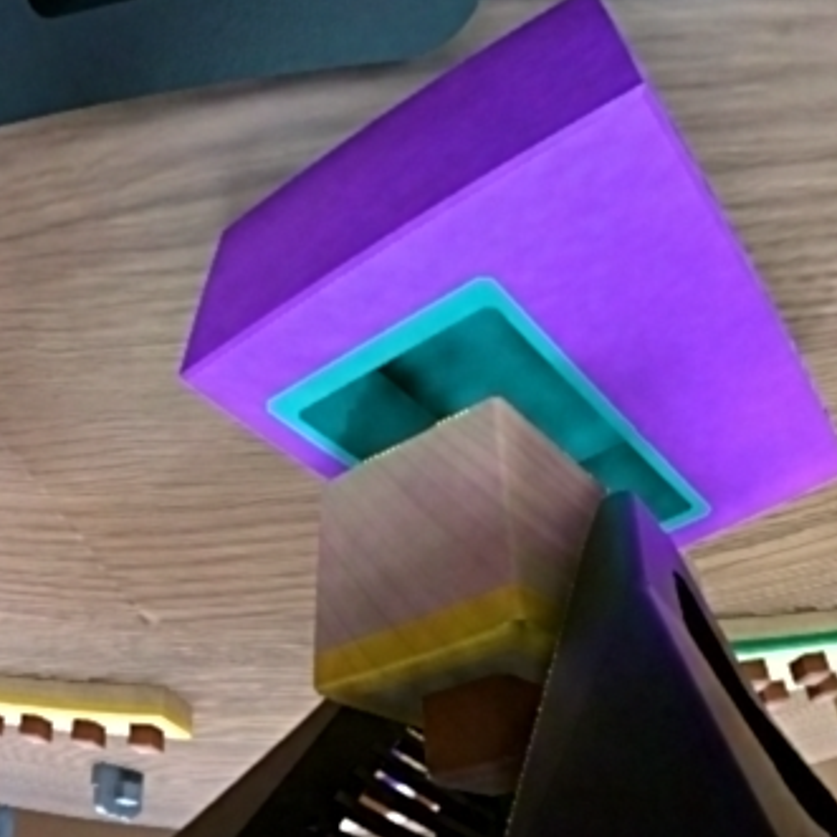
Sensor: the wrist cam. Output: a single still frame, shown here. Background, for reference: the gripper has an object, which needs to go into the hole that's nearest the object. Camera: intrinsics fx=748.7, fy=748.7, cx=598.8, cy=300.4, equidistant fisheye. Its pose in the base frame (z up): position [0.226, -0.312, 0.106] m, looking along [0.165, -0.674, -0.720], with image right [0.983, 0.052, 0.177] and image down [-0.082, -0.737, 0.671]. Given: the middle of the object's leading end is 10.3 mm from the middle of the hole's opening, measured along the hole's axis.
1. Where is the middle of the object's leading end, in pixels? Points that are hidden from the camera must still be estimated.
(532, 531)
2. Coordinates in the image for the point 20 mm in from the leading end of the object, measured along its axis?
(548, 645)
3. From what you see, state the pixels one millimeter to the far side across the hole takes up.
3.4
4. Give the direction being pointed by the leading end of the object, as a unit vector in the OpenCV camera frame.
[-0.17, -0.66, 0.73]
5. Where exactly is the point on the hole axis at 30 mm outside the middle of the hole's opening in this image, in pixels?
(544, 639)
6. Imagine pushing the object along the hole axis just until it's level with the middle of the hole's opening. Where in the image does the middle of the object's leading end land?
(524, 479)
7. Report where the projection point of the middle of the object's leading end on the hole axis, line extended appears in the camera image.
(527, 524)
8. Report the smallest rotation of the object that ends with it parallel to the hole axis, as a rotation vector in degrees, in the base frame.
[1, 1, 0]
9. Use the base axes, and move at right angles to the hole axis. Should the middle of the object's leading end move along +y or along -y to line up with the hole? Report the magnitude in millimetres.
+y, 2.3 mm
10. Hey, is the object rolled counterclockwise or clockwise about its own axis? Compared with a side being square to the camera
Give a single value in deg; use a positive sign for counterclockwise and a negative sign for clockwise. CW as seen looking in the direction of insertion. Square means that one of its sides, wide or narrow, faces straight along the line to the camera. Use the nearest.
30
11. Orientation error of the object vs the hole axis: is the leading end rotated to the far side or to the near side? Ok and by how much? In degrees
far side, 1°
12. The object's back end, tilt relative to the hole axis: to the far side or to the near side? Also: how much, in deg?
near side, 1°
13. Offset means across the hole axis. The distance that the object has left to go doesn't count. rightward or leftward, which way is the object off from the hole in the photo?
rightward
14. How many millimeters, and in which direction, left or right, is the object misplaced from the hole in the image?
0.7 mm, right
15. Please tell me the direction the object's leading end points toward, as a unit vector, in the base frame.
[0.01, -0.02, -1.00]
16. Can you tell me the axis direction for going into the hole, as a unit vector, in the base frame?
[0.00, 0.00, -1.00]
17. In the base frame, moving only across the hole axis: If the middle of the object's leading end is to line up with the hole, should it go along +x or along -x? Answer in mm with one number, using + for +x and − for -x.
-0.8
